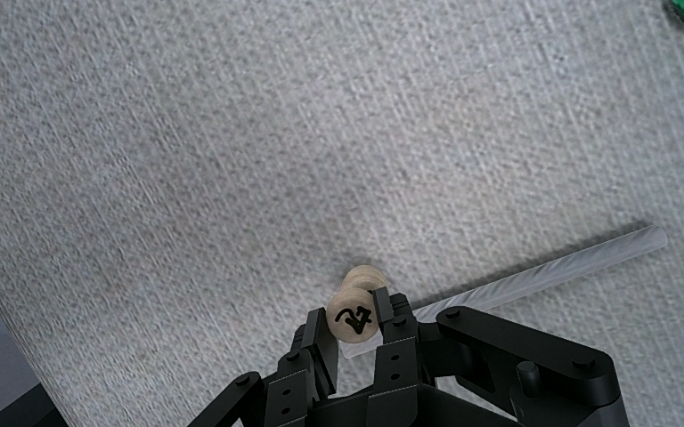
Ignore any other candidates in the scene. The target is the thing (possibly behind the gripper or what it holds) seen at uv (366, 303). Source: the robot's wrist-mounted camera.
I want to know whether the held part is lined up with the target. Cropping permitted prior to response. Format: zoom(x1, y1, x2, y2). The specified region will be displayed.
zoom(270, 250, 400, 380)
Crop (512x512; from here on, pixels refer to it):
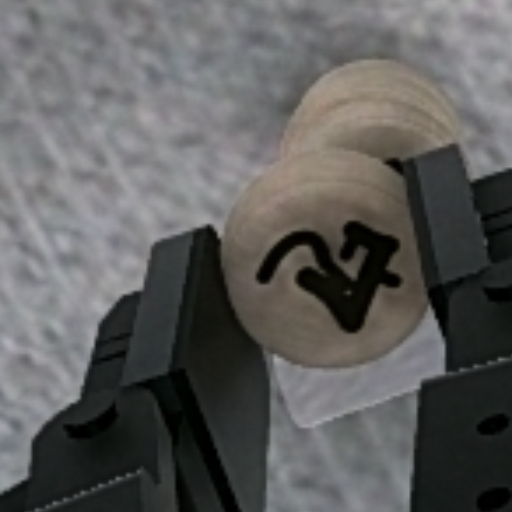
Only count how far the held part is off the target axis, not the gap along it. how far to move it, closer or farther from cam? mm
farther, 2.7 mm
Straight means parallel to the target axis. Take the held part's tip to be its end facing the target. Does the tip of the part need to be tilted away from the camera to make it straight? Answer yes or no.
yes
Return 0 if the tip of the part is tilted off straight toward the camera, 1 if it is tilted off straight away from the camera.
0
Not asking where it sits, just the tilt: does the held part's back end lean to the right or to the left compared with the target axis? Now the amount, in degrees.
Right, 3°
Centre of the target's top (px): [379, 210]
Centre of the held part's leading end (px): [328, 235]
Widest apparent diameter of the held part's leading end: 200 px
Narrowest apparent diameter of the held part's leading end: 180 px
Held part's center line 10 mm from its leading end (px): [331, 277]
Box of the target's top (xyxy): [289, 122, 470, 296]
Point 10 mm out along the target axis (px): [381, 238]
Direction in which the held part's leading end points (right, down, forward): [-0.01, -0.26, 0.97]
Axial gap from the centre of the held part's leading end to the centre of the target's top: 16.3 mm
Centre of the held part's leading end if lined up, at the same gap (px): [382, 257]
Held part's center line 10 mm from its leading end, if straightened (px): [326, 267]
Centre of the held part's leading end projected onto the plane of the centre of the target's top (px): [329, 189]
